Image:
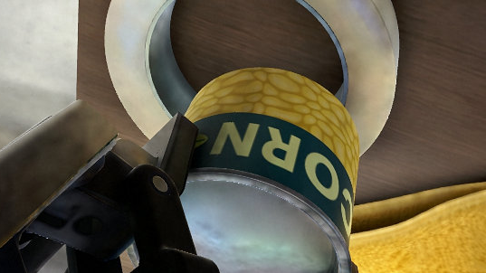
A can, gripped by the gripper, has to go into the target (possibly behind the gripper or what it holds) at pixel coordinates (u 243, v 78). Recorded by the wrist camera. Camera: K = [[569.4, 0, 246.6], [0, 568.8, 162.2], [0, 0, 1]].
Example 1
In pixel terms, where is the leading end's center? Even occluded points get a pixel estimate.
x=270, y=144

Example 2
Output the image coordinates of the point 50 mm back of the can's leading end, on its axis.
x=237, y=246

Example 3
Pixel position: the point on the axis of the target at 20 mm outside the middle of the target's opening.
x=229, y=106

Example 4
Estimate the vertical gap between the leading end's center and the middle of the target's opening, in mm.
23.7 mm

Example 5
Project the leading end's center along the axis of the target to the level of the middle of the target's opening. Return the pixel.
x=282, y=108

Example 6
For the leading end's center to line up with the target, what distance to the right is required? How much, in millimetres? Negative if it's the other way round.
-18.5

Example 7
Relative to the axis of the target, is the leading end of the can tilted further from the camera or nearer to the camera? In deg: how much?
Further, 0.4 degrees

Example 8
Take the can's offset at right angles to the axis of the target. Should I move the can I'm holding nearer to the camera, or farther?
I should move it nearer.

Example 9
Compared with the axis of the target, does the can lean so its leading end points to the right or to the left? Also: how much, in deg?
Left, 0.9 degrees
